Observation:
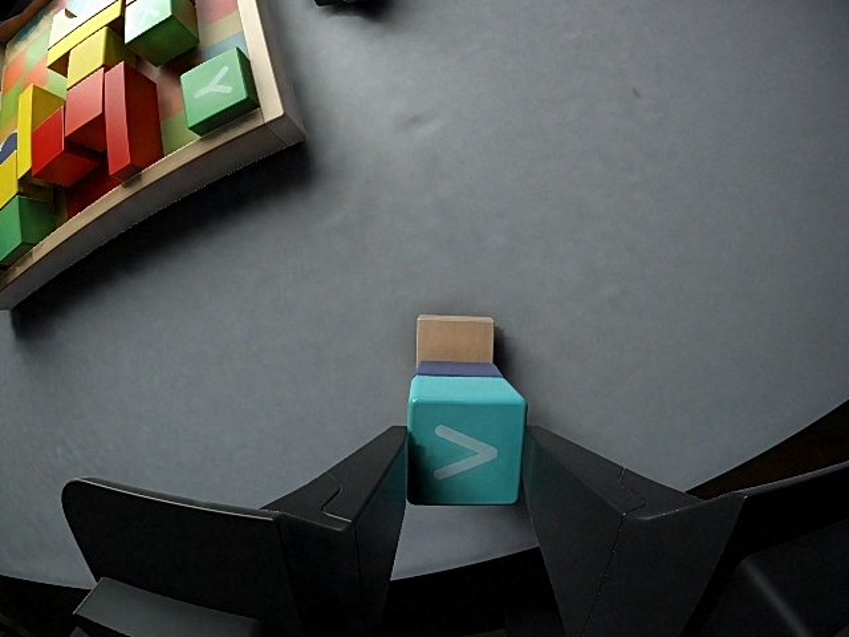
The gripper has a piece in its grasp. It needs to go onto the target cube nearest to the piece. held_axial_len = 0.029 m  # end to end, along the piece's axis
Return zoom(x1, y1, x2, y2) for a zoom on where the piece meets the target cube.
zoom(390, 330, 560, 500)
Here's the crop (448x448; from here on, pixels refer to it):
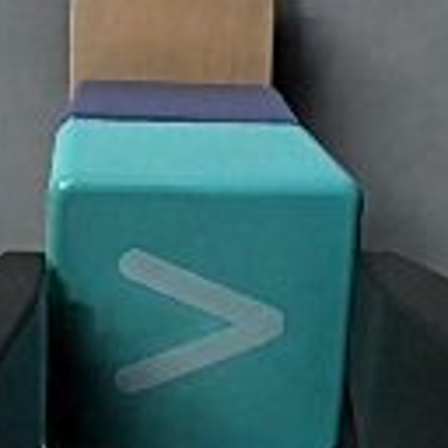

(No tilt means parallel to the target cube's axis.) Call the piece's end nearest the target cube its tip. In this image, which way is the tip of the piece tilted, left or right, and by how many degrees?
Left, 3 degrees

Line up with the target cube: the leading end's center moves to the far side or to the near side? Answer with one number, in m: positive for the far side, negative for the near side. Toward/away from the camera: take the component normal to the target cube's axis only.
0.0003

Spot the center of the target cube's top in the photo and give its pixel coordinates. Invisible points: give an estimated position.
(177,237)

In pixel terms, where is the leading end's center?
(178,241)

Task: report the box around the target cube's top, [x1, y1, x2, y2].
[52, 113, 307, 352]

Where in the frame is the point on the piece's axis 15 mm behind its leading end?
(189,281)

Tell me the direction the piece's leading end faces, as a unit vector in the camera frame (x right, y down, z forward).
[0.00, -0.05, 1.00]

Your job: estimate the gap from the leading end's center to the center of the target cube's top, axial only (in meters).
0.0030 m

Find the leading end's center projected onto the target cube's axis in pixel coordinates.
(178,244)

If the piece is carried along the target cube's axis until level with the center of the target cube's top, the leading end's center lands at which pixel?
(178,234)

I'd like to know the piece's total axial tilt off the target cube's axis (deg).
3°
